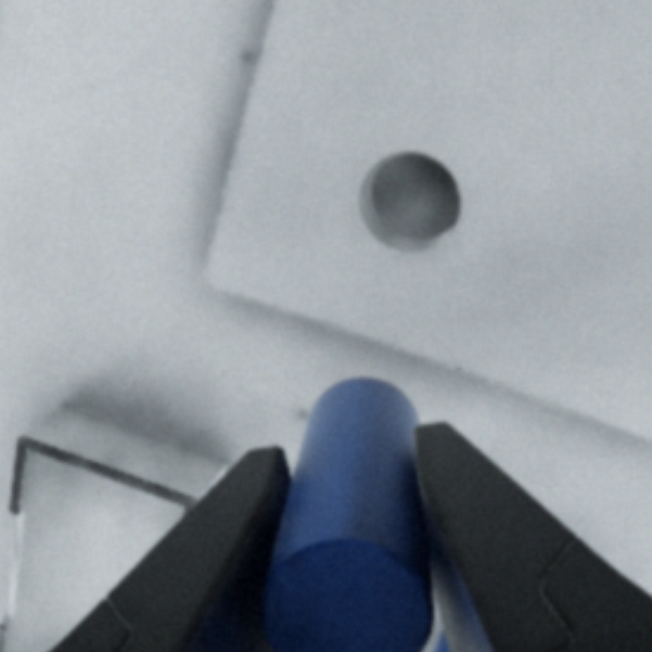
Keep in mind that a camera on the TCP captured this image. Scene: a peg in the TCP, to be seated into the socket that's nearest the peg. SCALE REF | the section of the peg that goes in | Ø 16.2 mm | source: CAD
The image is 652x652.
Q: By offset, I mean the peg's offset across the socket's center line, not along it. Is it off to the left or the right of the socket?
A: left
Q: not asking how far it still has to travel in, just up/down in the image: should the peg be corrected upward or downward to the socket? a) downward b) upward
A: b
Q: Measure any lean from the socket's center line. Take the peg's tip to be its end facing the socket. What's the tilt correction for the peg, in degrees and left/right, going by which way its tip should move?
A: 8.7° right
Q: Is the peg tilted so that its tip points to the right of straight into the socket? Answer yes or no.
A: no
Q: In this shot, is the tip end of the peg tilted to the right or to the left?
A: It's tilted to the left.
